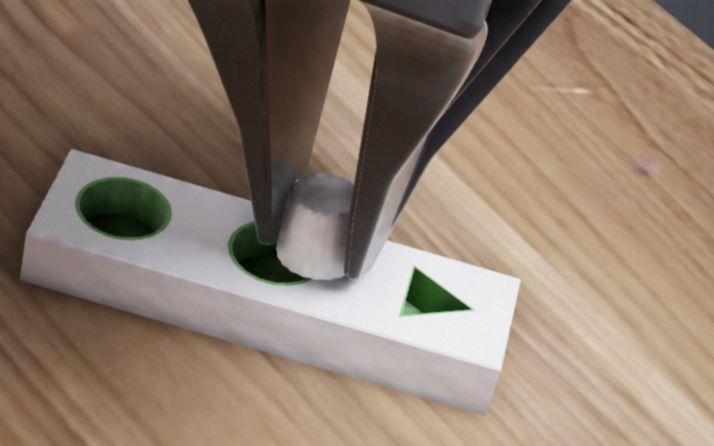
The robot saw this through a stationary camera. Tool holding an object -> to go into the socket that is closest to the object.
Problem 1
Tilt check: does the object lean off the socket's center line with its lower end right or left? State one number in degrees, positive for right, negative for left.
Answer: +5
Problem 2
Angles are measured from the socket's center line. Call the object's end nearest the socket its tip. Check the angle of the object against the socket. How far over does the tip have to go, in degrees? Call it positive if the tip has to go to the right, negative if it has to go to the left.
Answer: -5°
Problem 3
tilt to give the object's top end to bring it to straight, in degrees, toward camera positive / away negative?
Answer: +2°
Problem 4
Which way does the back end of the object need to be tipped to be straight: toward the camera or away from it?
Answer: The back end needs to be tipped toward the camera.
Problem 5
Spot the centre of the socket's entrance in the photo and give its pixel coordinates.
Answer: (276, 252)
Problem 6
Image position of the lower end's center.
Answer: (317, 253)
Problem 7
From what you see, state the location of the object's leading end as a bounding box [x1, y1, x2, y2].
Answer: [276, 228, 358, 279]
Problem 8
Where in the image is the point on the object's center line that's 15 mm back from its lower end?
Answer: (325, 197)
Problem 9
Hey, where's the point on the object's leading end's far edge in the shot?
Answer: (323, 229)
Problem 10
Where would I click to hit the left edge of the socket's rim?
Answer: (232, 241)
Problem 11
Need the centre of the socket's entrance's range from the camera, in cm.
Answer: 44.0 cm
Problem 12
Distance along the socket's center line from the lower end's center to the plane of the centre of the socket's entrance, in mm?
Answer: 1.9 mm
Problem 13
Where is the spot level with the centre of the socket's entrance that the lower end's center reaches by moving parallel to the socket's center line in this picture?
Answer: (315, 260)
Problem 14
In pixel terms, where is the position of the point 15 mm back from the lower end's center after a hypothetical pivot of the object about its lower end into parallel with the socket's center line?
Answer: (331, 199)
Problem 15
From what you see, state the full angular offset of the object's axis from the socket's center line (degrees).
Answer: 5 deg
